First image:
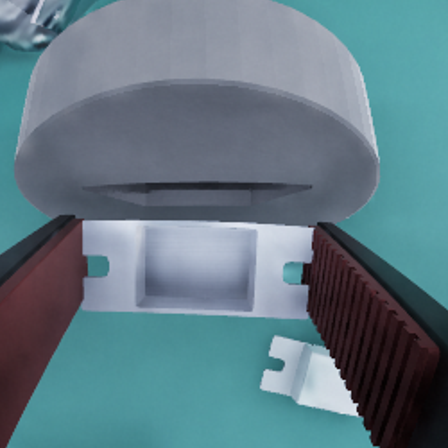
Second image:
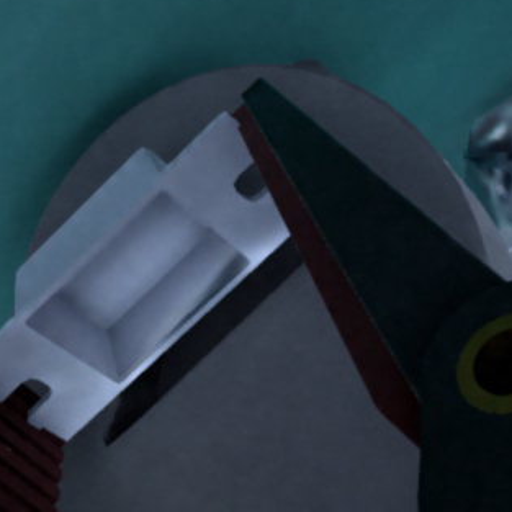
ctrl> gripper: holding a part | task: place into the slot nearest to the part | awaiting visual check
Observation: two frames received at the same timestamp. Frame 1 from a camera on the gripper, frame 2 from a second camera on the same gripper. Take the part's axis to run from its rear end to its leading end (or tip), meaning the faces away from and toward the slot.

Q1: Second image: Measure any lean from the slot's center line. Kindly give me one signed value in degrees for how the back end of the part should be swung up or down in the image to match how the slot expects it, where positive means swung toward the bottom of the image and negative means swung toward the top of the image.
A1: +15°
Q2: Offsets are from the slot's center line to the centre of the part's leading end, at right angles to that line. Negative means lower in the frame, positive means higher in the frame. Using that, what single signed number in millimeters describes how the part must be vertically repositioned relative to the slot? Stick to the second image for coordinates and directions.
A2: +1.1 mm
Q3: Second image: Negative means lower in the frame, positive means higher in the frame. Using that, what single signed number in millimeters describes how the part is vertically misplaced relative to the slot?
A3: -1.1 mm
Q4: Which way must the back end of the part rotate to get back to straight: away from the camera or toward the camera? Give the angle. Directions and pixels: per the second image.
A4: Toward the camera, 21°
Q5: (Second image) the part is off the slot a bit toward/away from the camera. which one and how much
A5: toward, 1.4 mm
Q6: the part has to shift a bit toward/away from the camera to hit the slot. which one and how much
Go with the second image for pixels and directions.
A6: away, 1.4 mm
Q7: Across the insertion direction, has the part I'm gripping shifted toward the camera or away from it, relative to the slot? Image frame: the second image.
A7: It has shifted toward the camera.
